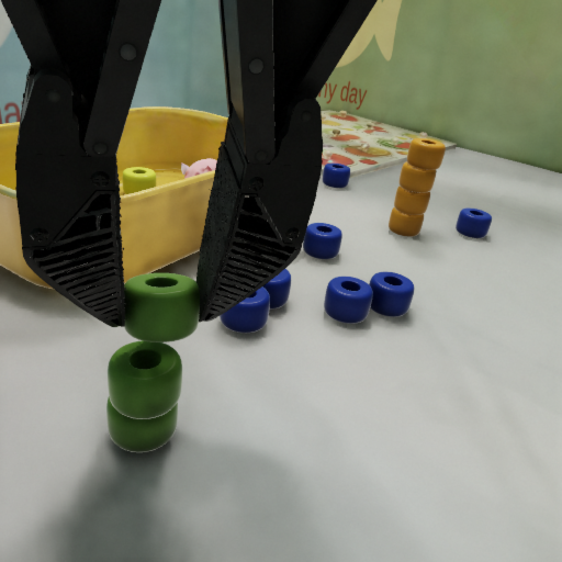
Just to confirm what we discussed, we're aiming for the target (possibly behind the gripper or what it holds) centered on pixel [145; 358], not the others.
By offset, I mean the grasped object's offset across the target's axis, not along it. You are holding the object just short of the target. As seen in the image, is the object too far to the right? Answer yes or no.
Yes
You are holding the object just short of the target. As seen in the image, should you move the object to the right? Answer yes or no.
No
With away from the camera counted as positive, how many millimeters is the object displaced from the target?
3.9 mm
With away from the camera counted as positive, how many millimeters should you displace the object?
-3.9 mm
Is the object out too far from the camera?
Yes
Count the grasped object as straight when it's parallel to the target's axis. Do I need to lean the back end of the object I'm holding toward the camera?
Yes.
